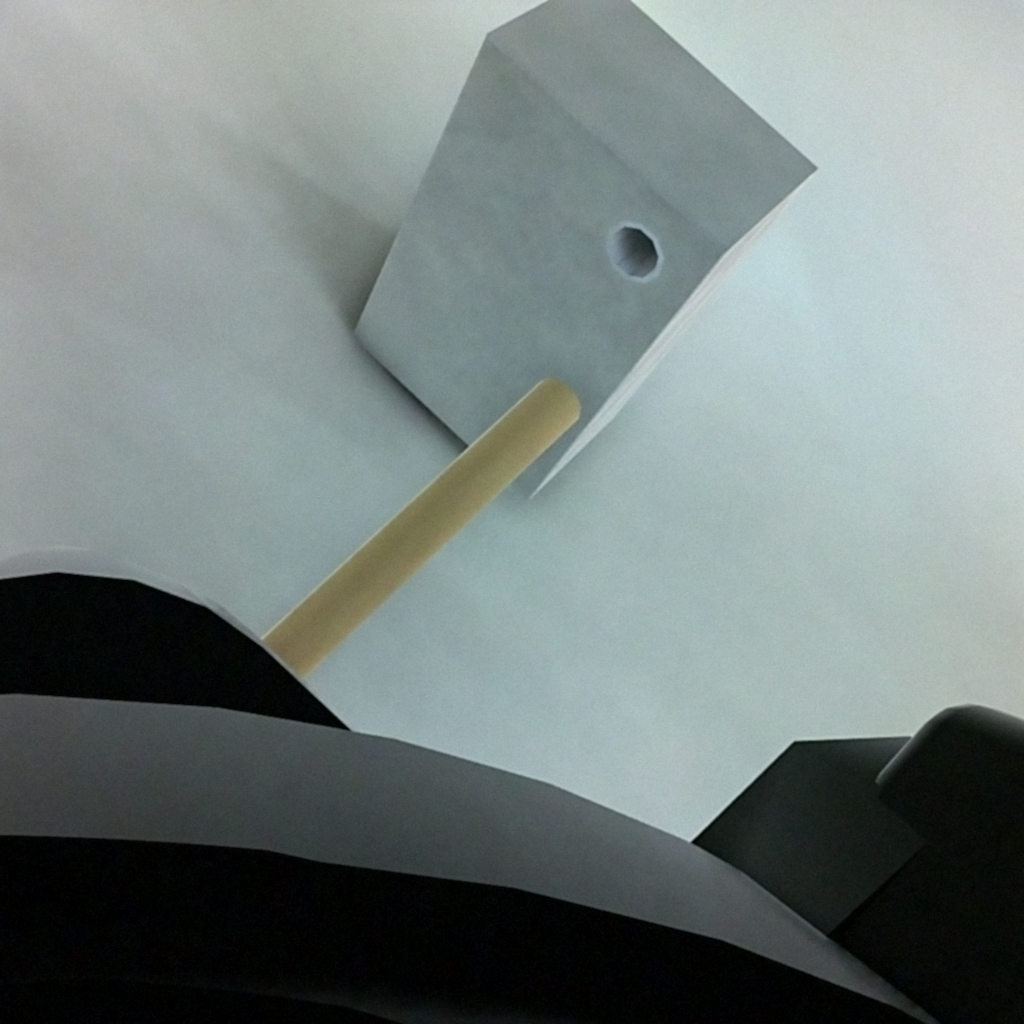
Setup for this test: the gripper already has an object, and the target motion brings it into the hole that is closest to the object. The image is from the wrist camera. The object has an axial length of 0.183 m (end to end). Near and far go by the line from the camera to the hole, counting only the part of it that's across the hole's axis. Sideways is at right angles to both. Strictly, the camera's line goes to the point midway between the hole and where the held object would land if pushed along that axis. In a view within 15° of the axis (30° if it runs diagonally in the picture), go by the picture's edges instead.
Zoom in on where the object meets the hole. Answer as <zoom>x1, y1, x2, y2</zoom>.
<zoom>420, 180, 810, 570</zoom>
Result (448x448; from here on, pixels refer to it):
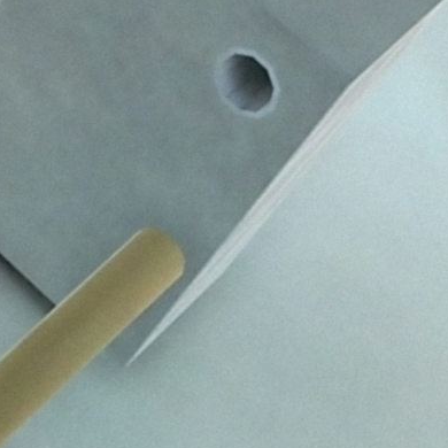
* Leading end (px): x=159, y=253
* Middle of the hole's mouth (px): x=246, y=83
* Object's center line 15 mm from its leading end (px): x=77, y=330
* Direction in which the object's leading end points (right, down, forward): [0.60, -0.59, 0.55]
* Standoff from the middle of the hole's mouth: 28.7 mm
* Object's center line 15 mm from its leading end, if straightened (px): x=79, y=325
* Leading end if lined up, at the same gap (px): x=110, y=195
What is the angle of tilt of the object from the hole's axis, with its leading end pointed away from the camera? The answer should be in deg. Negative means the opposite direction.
-3.1
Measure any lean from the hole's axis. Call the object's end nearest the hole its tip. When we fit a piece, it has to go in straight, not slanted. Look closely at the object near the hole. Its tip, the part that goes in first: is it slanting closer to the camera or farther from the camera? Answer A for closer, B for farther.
A
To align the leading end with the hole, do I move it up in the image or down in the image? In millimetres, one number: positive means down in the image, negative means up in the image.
-8.3
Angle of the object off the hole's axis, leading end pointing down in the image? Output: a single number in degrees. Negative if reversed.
-0.8
